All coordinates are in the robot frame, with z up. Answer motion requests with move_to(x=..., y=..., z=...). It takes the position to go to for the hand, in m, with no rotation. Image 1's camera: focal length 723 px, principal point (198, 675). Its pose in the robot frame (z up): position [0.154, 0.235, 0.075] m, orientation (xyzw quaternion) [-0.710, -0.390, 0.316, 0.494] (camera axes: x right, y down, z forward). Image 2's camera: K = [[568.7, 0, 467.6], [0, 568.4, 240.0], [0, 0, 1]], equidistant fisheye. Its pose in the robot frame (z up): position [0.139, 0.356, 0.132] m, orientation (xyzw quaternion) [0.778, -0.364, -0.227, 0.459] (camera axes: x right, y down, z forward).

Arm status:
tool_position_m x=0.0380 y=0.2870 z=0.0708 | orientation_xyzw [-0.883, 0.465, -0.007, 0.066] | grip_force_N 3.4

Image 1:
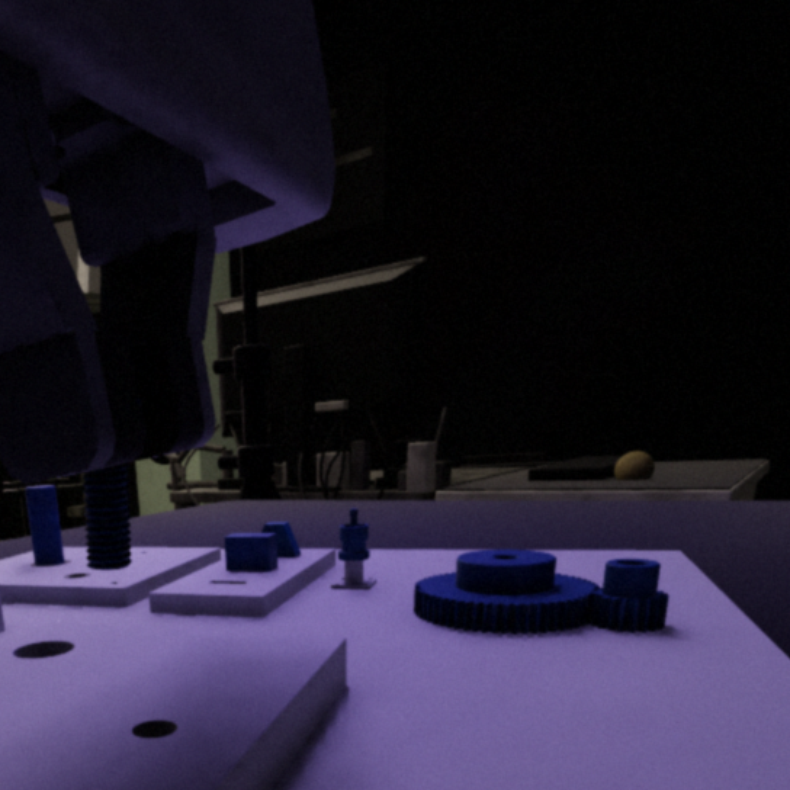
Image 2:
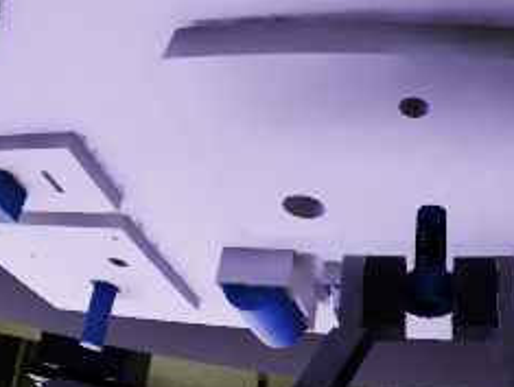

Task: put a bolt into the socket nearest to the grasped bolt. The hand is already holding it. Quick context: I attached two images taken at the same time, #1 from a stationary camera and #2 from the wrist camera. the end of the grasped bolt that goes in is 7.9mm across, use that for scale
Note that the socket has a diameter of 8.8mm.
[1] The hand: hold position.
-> move_to(x=0.0380, y=0.2870, z=0.0708)

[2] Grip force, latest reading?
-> 3.4 N

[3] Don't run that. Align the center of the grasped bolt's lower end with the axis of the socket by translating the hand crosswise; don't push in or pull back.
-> move_to(x=0.0358, y=0.2940, z=0.0708)
